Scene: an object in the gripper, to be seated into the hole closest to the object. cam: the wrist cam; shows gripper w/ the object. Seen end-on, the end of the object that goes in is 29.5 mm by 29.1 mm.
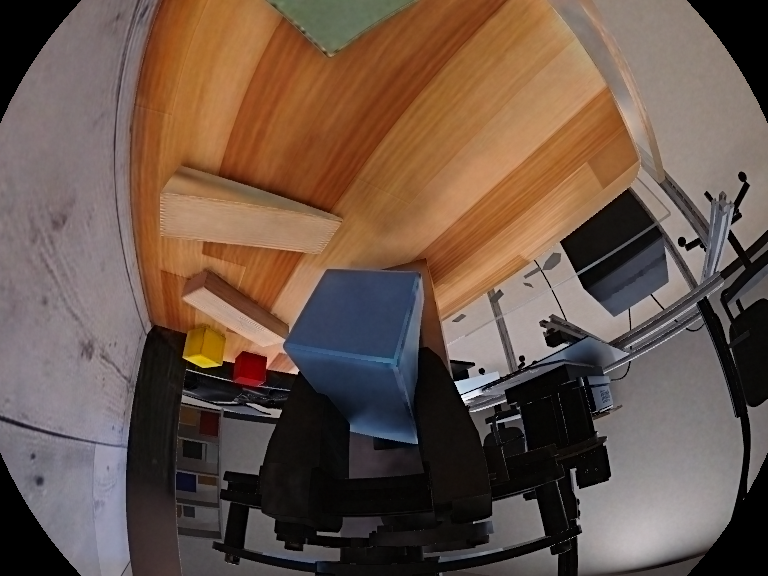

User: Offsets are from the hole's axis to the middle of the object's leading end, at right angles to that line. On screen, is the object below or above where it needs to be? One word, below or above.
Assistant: above

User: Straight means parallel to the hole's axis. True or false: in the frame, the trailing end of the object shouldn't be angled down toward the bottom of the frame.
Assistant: False

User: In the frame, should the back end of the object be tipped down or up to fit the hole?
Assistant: down

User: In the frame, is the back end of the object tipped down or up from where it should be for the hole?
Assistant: up

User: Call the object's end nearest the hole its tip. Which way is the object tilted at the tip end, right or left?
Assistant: Left

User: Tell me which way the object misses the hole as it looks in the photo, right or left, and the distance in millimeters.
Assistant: Right, 1.7 millimeters

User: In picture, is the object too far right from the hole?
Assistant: Yes

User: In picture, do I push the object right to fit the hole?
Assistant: No

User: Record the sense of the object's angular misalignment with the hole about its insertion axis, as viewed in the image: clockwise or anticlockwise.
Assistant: clockwise

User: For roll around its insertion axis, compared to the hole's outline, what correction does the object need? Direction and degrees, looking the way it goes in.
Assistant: Counterclockwise 17°
